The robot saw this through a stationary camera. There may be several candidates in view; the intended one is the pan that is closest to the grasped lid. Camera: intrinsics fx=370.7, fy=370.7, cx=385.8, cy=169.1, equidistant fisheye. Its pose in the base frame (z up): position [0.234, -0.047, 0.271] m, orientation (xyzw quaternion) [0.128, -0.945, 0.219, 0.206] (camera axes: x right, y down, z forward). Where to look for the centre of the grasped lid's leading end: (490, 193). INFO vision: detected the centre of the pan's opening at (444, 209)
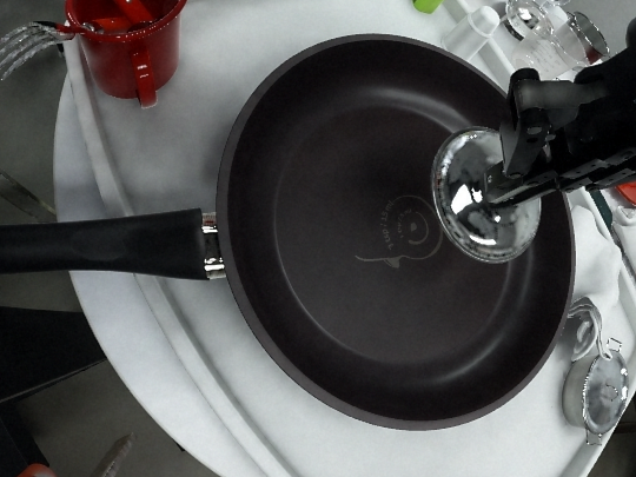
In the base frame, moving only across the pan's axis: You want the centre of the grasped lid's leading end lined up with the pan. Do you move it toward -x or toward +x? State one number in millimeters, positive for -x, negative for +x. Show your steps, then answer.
Move toward the bottom of the picture ≈ -3.9 mm, along [-0.61, 0.80, 0.00]
Move away from the viewer ≈ -13.9 mm, along [-0.80, -0.61, 0.00]
x: -3.9 × -0.61 + -13.9 × -0.8 = 13.5 mm
Answer: -13.5

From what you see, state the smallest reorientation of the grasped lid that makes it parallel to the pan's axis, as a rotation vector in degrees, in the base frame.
[7, -3, 0]

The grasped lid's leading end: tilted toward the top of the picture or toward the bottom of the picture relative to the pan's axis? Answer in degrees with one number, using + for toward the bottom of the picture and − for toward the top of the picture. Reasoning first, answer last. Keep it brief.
Leading end at (490, 193)
10 mm back along its center line: (499, 189)
If it were straight, that would be at (500, 188)
The difference has a component of 1.0 px toward the bottom of the picture
At about 1.52 px/mm, that's 1.0 / 1.52 = 0.7 mm
Its tail end leans asin(0.7 / 10) = 4° that way, so its leading end points toward the top of the picture
Answer: -4

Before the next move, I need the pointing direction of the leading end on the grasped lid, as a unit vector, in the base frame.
[-0.05, -0.12, -0.99]

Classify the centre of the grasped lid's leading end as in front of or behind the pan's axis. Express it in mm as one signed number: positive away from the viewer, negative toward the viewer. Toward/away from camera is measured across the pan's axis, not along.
13.9

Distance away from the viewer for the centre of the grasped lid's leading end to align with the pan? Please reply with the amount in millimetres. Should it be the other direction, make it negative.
-13.9

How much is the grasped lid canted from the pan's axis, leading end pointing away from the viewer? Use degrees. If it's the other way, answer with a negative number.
6

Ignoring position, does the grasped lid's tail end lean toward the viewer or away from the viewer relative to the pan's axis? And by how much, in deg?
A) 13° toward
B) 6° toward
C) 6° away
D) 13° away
B

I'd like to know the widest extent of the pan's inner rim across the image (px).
391

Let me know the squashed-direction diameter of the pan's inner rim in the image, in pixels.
328

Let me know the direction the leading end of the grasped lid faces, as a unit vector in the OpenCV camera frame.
[-0.38, 0.27, 0.88]

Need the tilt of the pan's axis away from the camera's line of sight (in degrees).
39

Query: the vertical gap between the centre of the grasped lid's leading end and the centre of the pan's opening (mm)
34.8

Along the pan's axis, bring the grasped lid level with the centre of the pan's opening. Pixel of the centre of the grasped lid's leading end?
(459, 207)
